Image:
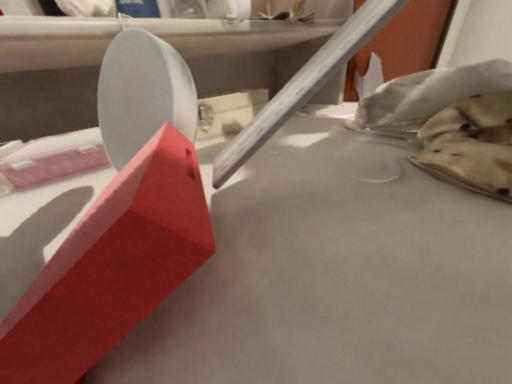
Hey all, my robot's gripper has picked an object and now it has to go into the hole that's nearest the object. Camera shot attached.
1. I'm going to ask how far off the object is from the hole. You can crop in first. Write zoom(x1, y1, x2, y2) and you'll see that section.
zoom(140, 0, 420, 280)
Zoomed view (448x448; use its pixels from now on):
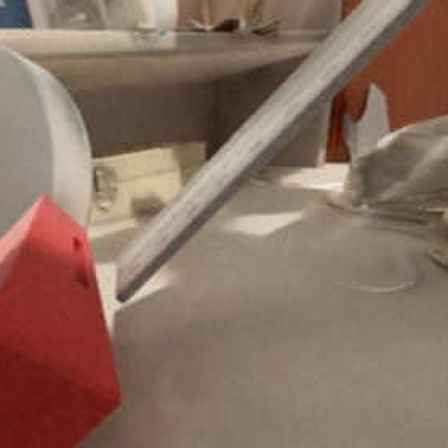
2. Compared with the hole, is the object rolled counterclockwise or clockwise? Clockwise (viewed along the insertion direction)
Clockwise
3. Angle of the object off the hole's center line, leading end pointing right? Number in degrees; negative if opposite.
+1.2
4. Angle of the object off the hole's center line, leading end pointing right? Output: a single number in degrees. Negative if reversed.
+1.2
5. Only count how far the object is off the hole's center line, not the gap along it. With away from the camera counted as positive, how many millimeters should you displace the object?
-6.0 mm
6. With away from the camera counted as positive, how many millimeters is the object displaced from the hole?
6.0 mm
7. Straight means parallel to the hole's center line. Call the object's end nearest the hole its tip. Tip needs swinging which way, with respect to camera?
Toward the camera.
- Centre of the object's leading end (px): (118, 277)
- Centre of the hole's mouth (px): (79, 258)
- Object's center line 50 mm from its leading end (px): (253, 140)
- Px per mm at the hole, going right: 4.2
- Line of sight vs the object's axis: 73.6°
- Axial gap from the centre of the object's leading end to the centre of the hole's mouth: 2.1 mm
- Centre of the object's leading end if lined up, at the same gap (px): (85, 252)
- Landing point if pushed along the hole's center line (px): (113, 282)
